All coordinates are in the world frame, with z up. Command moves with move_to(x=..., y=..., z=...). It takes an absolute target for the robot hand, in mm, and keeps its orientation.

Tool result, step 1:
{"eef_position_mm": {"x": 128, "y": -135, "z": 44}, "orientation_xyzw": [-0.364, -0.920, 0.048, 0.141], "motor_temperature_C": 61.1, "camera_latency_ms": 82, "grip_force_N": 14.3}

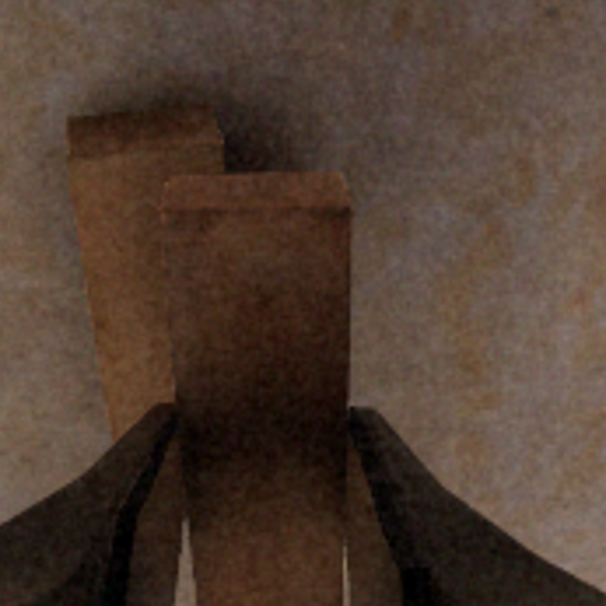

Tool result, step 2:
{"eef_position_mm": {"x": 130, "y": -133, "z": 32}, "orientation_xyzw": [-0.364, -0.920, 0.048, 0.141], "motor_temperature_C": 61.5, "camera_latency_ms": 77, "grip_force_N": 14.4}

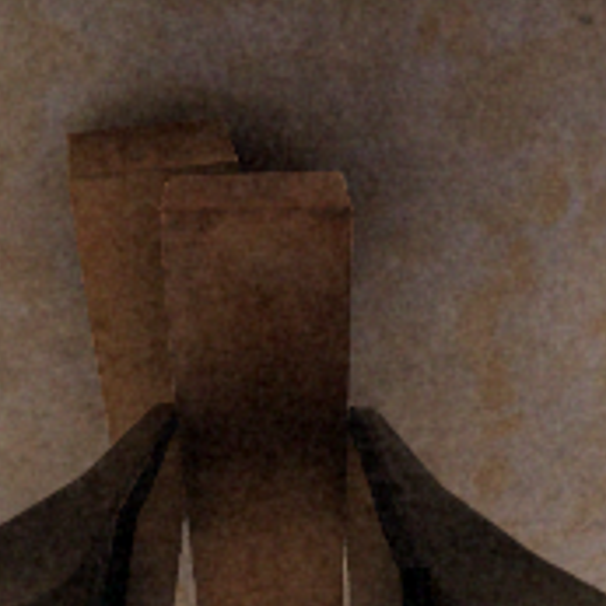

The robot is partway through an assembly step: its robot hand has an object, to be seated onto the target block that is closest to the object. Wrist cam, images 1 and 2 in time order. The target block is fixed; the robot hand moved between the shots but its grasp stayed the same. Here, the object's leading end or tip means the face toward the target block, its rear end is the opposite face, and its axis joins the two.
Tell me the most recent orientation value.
[-0.364, -0.920, 0.048, 0.141]
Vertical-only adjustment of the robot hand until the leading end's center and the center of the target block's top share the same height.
move_to(x=130, y=-133, z=22)
